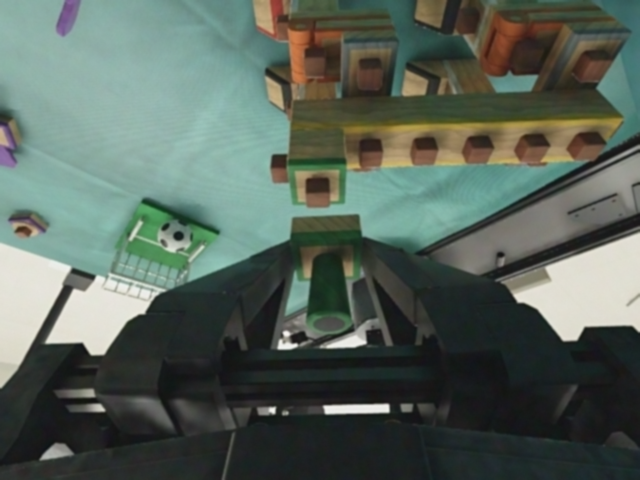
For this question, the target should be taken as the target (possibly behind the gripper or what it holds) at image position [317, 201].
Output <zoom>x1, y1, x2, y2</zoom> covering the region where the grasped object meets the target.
<zoom>250, 180, 420, 350</zoom>
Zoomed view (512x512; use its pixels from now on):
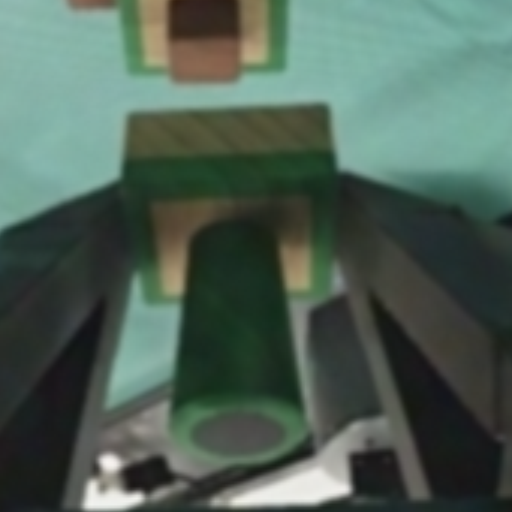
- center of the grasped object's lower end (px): (231, 171)
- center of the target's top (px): (204, 64)
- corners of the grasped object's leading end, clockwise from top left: (123, 106), (331, 97), (326, 227), (146, 234)
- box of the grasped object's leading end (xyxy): [123, 97, 331, 234]
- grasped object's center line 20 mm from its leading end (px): (234, 270)
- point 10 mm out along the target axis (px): (204, 106)
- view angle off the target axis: 46°
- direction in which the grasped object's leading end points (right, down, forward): [0.00, -0.75, 0.66]
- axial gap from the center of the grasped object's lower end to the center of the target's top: 24.3 mm
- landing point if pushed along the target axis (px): (228, 62)
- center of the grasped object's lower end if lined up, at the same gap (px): (205, 172)
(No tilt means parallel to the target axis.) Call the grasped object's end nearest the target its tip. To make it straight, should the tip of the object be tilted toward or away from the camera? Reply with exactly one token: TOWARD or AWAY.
TOWARD
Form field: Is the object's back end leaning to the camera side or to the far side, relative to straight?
The back end leans 4° to the camera side.
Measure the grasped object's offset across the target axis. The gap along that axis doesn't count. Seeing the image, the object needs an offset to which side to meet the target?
The left
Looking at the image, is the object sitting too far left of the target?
No
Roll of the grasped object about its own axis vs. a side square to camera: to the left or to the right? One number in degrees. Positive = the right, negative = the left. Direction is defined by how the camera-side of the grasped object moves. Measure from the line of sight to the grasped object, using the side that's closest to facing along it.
-2
